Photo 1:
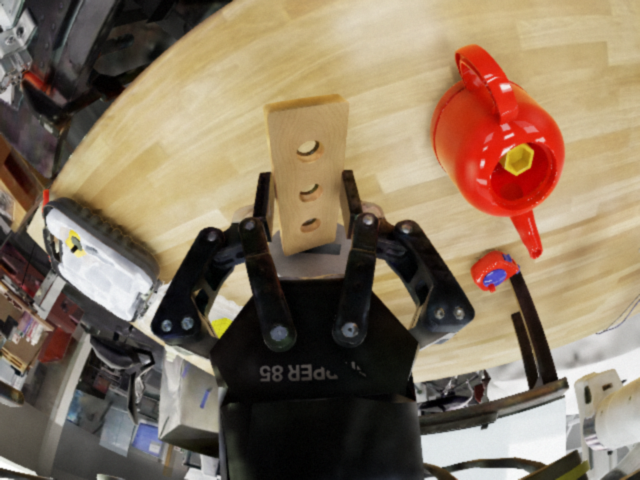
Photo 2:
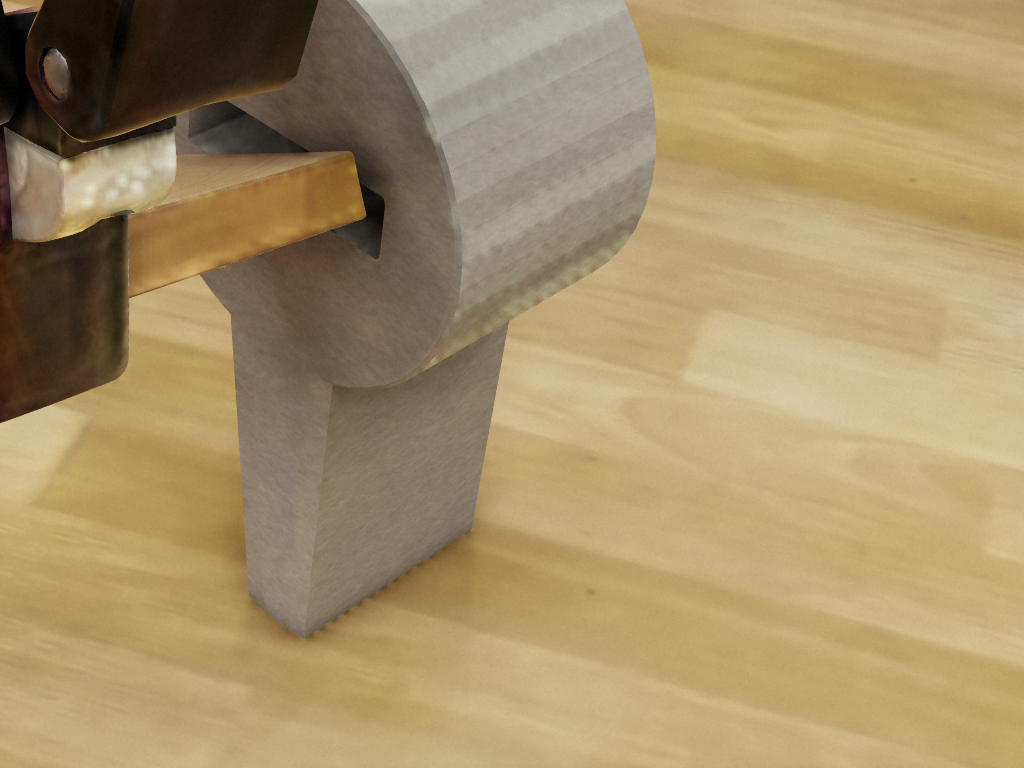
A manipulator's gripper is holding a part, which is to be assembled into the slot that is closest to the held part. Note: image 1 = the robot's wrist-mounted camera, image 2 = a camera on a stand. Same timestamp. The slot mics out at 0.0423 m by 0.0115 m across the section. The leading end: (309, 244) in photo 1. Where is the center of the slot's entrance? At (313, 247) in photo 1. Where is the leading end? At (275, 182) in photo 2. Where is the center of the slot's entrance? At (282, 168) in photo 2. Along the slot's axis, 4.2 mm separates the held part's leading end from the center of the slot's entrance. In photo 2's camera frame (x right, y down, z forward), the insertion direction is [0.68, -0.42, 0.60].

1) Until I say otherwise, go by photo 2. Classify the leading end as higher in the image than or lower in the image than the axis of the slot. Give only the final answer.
lower
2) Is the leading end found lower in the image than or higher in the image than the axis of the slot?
lower
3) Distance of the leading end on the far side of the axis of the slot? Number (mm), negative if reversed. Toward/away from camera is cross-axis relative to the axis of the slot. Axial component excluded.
-2.8
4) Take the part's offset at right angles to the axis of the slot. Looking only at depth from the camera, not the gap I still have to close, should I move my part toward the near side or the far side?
Toward the far side.
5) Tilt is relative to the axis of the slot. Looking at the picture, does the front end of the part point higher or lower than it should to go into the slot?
lower
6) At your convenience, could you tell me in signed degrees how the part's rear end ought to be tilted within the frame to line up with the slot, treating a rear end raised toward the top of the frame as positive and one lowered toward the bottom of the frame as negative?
-6.7°
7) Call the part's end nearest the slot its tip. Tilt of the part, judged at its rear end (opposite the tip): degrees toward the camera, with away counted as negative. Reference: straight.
4.3°
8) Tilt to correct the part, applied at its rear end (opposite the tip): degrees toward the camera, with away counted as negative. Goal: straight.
-4.3°
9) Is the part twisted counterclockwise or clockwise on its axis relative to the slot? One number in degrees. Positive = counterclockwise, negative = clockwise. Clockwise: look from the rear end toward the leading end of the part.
27.0
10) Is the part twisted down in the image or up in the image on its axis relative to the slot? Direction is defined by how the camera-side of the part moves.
up
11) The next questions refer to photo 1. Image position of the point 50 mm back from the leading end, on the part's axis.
(308, 197)
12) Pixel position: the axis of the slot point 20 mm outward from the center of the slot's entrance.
(313, 228)
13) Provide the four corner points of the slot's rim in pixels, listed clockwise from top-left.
(287, 240), (341, 244), (340, 255), (285, 251)
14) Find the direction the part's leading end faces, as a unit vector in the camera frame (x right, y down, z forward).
[-0.02, 0.60, 0.80]
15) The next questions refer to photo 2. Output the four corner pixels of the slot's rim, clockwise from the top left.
(187, 75), (384, 198), (381, 264), (188, 140)
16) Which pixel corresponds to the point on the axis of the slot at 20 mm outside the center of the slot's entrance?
(176, 219)
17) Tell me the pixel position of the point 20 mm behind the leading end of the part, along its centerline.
(166, 216)
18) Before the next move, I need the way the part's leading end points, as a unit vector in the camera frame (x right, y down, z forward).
[0.68, -0.29, 0.67]
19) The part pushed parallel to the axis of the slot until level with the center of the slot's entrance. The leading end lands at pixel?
(296, 172)
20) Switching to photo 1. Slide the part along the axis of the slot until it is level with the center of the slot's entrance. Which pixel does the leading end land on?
(309, 248)
